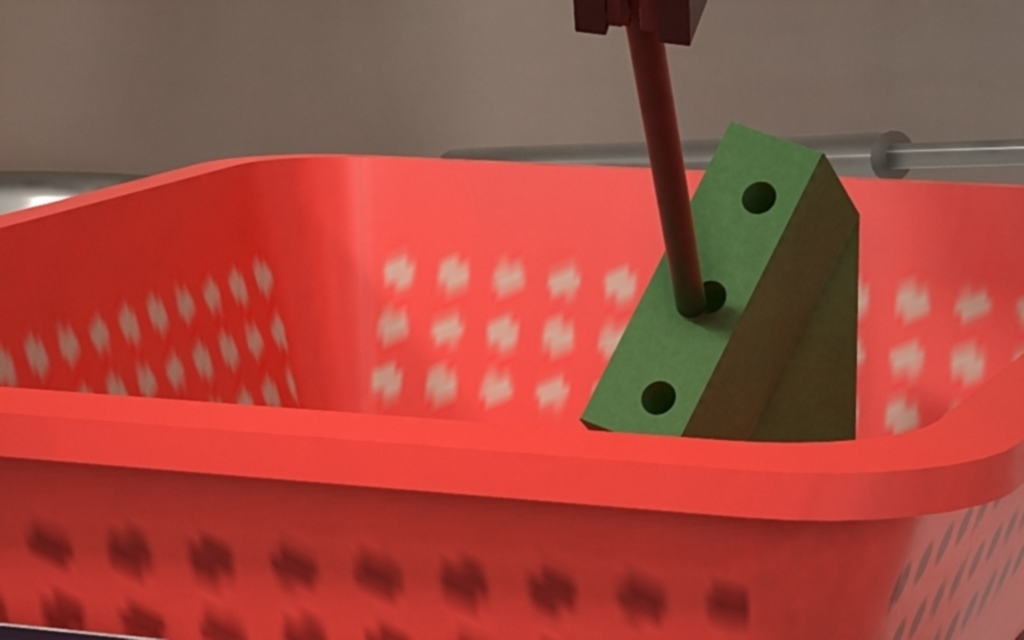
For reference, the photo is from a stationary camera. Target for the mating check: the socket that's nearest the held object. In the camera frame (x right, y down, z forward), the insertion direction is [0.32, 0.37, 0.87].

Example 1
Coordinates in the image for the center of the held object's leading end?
[691, 305]
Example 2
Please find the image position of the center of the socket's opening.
[709, 297]
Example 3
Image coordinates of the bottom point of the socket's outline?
[709, 313]
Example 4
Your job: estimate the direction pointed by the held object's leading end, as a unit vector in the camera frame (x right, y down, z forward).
[0.12, 0.41, 0.90]
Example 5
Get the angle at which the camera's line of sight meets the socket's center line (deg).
28°
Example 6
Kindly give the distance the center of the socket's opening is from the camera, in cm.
59.6 cm
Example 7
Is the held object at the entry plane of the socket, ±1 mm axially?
yes
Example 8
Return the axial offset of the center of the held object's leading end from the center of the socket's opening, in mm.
1 mm
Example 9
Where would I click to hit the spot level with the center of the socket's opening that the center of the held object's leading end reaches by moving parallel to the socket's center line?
[692, 306]
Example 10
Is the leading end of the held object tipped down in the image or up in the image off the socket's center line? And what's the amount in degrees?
down, 1°
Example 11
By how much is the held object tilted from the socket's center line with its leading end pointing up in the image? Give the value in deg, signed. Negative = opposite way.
-1
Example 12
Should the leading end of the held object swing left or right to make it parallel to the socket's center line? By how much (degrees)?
right, 12°
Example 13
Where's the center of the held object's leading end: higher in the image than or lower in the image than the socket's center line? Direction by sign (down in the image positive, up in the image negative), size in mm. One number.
1
